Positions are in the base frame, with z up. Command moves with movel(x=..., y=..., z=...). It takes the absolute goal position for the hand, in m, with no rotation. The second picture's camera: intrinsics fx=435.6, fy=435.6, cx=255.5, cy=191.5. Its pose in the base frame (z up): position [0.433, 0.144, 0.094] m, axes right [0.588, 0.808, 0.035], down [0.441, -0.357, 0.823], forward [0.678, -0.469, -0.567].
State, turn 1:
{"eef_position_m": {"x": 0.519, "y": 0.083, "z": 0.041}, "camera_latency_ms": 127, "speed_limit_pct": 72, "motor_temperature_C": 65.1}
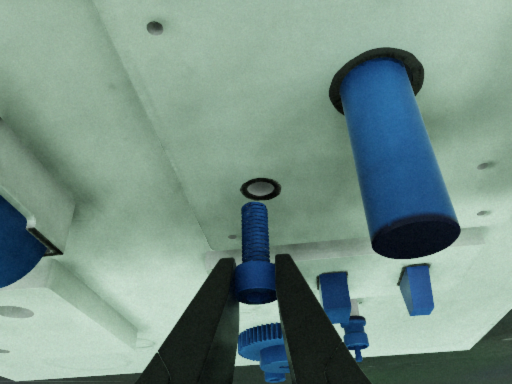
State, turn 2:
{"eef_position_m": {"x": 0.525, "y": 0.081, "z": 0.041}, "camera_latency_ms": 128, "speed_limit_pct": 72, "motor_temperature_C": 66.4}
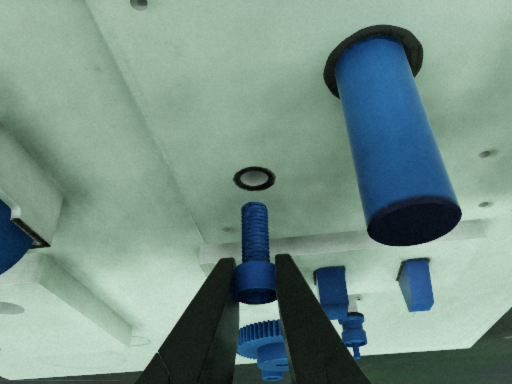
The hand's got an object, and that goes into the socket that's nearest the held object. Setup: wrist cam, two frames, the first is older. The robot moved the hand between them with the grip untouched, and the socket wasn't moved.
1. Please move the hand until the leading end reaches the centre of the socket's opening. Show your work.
Now at {"x": 0.525, "y": 0.081, "z": 0.041}
Move by {"x": -0.003, "y": 0.003, "z": -0.008}
x: 0.525 - 0.003 = 0.522
y: 0.081 + 0.003 = 0.084
z: 0.041 - 0.008 = 0.033
=> movel(x=0.522, y=0.084, z=0.033)

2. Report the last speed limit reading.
72%

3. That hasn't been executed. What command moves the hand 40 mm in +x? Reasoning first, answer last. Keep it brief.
Now at {"x": 0.525, "y": 0.081, "z": 0.041}
Move by {"x": 0.040, "y": 0.000, "z": 0.000}
x: 0.525 + 0.040 = 0.565
y: 0.081 + 0.000 = 0.081
z: 0.041 + 0.000 = 0.041
=> movel(x=0.565, y=0.081, z=0.041)
